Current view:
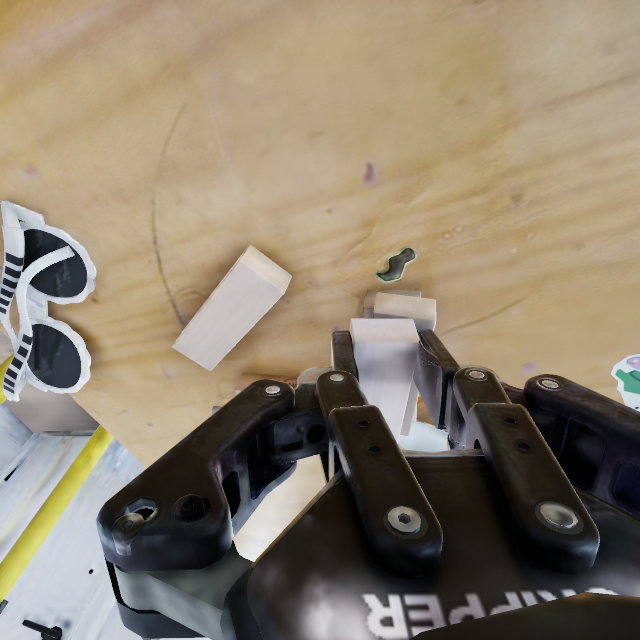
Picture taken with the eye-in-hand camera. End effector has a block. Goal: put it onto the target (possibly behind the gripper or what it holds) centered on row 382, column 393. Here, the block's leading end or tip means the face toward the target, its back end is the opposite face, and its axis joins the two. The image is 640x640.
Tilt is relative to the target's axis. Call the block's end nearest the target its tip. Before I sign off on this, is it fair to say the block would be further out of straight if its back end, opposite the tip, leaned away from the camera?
No
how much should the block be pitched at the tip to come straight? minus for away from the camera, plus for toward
+2°
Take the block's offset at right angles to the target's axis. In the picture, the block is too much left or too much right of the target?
Too much left
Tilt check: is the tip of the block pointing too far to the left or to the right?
left
